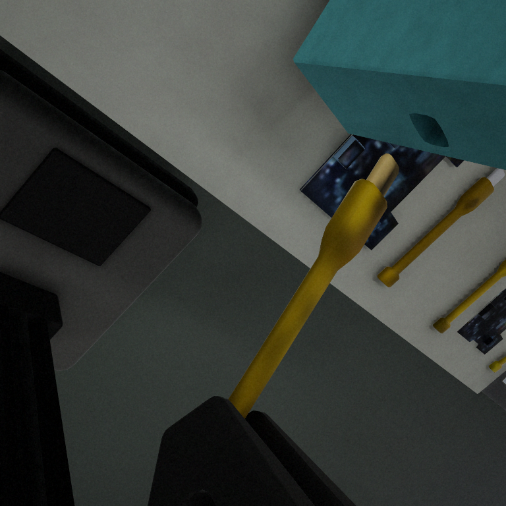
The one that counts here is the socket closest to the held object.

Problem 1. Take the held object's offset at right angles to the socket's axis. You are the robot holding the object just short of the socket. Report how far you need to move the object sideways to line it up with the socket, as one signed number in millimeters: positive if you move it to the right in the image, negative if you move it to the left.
+3 mm

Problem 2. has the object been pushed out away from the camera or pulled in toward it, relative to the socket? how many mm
pulled in toward the camera, 8 mm
